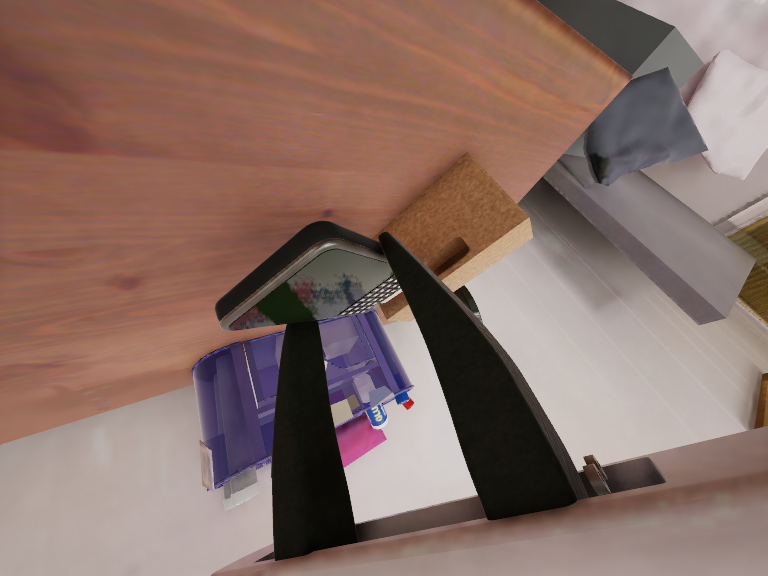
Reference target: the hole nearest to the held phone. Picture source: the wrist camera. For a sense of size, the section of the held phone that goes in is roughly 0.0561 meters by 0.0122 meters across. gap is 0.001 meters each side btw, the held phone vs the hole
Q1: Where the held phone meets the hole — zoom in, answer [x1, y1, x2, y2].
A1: [160, 90, 500, 430]
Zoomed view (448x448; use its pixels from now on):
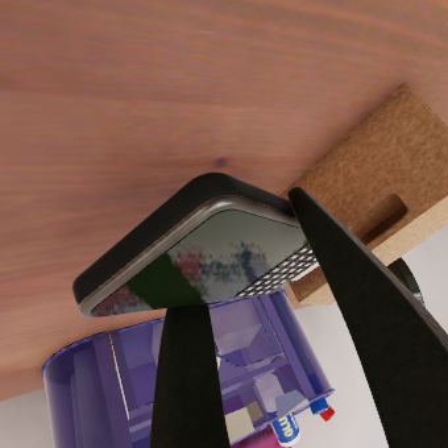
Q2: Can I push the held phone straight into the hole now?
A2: No. Tilt the held phone's tail end 5° toward the top of the picture and 5° to the far side, pivoting on its leading end. Roll it 3° counterclockwise, as seen from its tail end. Shift the held phone 19.3 mm toward the top of the picture and 16.2 mm to the near side. Then slide it straight in.
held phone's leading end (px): [308, 260]
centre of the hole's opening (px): [355, 237]
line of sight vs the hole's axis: 25°
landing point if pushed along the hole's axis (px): [316, 262]
